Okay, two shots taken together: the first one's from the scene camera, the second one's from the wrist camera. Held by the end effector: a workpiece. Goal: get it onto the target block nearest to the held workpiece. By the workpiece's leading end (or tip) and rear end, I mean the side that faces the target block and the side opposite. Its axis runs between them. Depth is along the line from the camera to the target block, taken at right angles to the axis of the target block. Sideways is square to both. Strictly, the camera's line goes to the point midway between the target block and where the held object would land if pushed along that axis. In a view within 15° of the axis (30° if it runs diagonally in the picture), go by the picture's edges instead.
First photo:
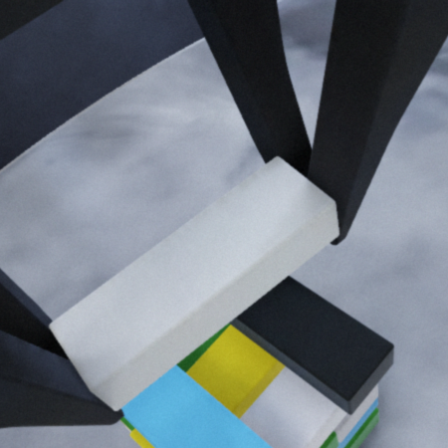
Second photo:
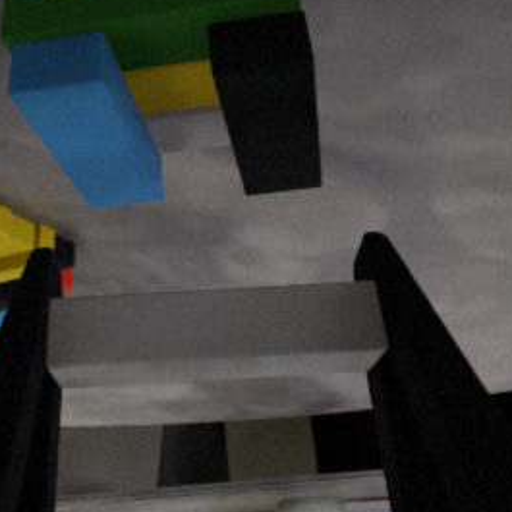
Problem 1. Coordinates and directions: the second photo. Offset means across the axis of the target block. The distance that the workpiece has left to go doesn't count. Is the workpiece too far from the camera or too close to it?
Too far from the camera, by 4.4 mm.
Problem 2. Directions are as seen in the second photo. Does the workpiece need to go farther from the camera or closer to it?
Closer to the camera, by 4.4 mm.
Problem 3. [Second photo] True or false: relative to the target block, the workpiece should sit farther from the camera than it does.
False
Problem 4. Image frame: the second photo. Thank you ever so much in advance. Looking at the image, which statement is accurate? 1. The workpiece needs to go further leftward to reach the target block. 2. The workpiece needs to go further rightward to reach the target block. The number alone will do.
1
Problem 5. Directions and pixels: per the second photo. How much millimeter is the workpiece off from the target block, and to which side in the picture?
3.2 mm to the right
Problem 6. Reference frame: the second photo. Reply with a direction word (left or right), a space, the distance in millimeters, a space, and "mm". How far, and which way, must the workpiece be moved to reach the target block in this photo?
left 3.2 mm
